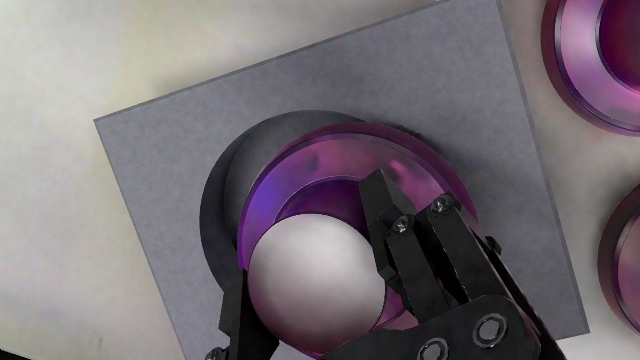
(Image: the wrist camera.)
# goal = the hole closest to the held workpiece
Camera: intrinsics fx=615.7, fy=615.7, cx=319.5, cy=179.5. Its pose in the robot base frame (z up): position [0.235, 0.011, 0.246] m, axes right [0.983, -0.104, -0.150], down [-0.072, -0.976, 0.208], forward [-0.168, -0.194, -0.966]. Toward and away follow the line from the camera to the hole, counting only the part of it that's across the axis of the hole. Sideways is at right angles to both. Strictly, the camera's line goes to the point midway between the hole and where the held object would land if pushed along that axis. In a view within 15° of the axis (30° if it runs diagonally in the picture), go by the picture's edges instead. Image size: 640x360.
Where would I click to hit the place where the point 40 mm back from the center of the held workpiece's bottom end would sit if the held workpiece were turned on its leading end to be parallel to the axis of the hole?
(339, 294)
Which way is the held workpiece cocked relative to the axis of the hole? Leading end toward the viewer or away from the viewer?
Away
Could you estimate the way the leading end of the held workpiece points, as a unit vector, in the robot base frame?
[0.11, -0.12, -0.99]
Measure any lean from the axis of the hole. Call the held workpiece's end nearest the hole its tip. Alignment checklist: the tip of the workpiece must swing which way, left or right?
left
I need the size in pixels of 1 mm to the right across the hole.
3.0
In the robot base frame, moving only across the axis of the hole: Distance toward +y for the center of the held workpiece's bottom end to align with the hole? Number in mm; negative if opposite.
4.1
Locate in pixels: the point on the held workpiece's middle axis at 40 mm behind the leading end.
(321, 277)
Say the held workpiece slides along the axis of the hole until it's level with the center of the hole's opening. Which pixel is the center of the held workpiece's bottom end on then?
(356, 240)
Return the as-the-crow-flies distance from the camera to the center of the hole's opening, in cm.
20.6 cm
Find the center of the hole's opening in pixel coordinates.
(315, 230)
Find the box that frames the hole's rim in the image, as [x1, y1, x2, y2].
[199, 109, 438, 342]
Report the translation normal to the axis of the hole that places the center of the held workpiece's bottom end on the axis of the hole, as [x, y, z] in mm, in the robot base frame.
[-13.5, 4.1, 0.0]
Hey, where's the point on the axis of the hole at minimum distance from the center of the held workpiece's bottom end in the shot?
(312, 236)
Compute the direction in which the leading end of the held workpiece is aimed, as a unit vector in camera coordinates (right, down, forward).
[0.27, -0.10, 0.96]
